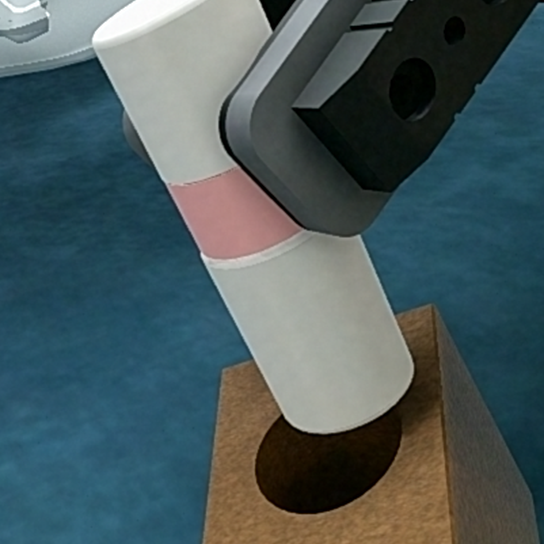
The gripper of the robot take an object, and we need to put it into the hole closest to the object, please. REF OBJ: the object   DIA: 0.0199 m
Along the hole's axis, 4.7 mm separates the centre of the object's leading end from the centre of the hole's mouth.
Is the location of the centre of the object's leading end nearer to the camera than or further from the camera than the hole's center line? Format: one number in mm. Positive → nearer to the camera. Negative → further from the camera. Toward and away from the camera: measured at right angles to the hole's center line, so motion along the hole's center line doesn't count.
-2.3
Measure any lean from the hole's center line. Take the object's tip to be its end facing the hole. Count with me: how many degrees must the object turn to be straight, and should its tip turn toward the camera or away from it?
10 degrees, away from the camera.
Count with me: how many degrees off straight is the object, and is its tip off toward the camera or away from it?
10 degrees, toward the camera.
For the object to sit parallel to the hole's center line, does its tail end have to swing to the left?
yes
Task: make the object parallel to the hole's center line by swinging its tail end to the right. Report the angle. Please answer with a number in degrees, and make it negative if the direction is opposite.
-7
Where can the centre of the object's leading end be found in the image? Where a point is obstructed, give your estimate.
(348, 390)
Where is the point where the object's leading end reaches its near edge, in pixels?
(374, 423)
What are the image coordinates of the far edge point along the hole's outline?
(297, 401)
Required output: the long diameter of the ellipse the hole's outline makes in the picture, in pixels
159 px
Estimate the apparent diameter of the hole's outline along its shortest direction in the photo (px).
114 px
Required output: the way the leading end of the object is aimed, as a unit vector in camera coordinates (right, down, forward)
[0.45, 0.76, 0.48]
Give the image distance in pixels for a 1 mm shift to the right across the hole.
6.8
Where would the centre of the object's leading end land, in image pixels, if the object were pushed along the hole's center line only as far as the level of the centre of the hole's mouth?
(361, 410)
